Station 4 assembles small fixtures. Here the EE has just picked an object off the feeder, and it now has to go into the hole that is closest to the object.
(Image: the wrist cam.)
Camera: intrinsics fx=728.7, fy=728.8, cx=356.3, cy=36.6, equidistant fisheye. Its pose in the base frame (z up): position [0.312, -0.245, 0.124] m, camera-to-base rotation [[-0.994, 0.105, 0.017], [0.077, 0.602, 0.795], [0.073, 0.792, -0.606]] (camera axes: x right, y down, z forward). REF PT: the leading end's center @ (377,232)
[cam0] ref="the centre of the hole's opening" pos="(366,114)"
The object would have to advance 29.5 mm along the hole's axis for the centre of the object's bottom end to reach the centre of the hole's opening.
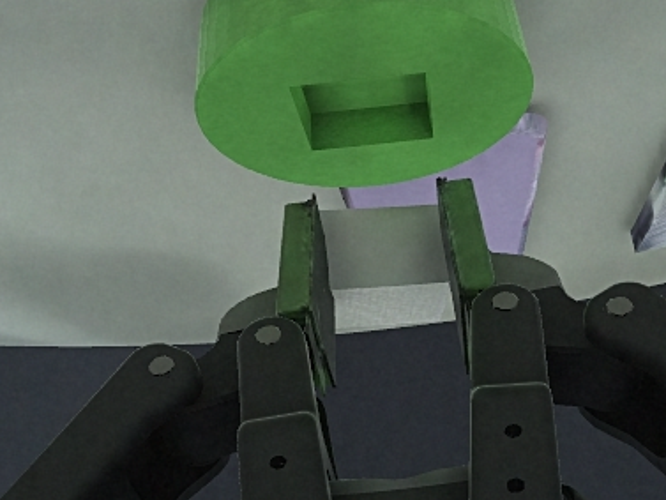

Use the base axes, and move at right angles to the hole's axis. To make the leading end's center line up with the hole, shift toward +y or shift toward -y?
-y
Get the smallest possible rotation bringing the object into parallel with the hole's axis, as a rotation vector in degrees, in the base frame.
[-3, 1, 0]
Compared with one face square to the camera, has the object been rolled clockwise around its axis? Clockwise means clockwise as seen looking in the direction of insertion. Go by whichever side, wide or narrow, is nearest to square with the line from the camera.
Yes
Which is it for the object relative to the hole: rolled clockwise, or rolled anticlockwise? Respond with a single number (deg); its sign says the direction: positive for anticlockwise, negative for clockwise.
-8
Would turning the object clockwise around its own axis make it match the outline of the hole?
No
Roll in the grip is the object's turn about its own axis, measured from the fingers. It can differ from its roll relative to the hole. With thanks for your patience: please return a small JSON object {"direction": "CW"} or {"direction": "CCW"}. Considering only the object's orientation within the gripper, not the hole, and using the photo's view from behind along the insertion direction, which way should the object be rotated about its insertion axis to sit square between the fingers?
{"direction": "CCW"}
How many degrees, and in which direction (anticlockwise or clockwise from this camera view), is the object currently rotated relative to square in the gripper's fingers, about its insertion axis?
10°, clockwise
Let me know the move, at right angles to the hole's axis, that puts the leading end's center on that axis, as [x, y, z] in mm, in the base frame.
[-0.2, -9.3, 0.0]
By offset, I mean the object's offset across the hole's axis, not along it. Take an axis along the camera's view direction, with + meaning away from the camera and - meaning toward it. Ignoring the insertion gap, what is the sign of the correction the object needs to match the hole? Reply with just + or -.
-
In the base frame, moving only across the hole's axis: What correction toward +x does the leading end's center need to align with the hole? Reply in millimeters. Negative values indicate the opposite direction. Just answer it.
-0.2
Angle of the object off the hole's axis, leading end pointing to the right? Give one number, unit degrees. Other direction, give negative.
-1
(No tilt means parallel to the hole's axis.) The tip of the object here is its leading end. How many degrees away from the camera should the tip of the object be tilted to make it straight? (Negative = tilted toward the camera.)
-3°
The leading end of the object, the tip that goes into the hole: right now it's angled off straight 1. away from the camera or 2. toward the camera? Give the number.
1
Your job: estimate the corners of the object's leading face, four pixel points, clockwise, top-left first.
(318,210), (443,203), (427,251), (317,257)
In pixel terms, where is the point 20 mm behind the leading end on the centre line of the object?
(385,306)
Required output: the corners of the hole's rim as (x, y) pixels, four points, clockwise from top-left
(289,86), (433,71), (432,138), (307,151)
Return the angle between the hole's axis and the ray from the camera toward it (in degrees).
59 degrees
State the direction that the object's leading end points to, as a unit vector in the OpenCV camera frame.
[-0.08, -0.75, 0.65]
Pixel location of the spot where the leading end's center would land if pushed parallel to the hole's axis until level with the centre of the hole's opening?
(367,132)
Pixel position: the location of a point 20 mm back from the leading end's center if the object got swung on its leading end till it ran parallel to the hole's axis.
(384,307)
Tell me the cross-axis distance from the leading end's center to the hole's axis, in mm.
9.3 mm
